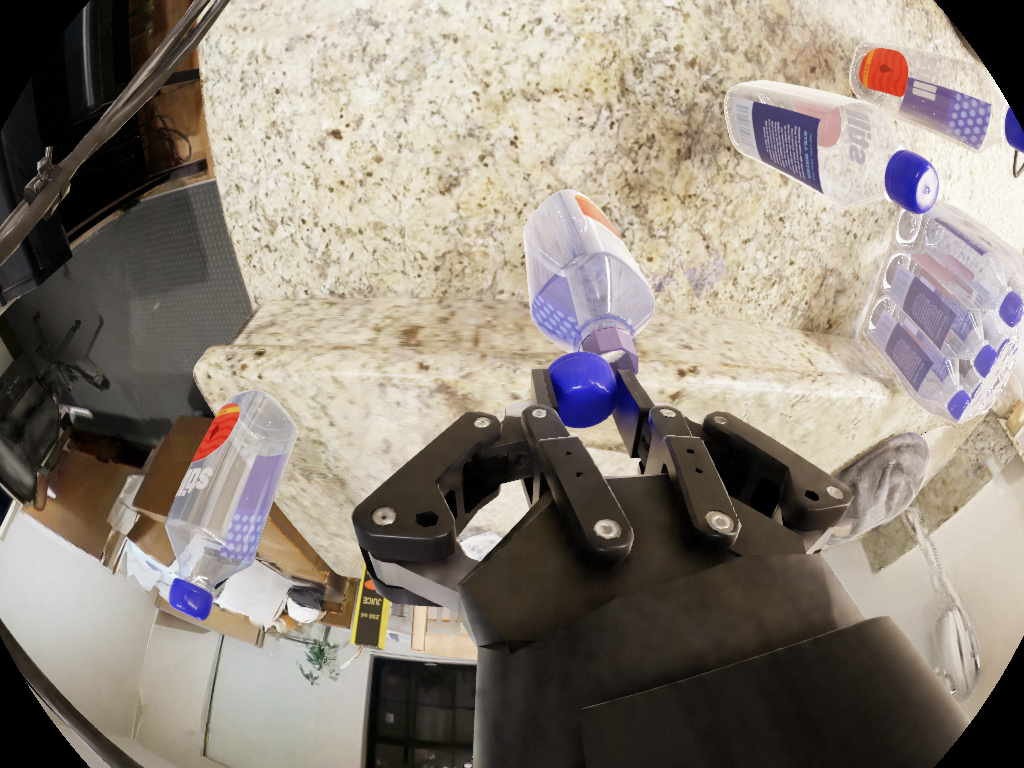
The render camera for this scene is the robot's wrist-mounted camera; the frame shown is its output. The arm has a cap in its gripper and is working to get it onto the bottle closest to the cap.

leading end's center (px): [577, 376]
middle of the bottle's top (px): [613, 369]
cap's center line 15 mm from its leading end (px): [582, 400]
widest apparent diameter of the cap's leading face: 68 px
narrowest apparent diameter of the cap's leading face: 49 px
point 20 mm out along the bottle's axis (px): [621, 400]
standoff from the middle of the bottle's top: 5 mm
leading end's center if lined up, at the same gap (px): [615, 376]
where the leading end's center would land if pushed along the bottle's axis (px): [576, 369]
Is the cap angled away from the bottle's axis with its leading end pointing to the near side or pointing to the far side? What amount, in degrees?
0 degrees
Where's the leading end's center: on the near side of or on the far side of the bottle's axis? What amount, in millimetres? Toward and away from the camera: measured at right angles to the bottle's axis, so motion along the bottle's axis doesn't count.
near side, 6 mm
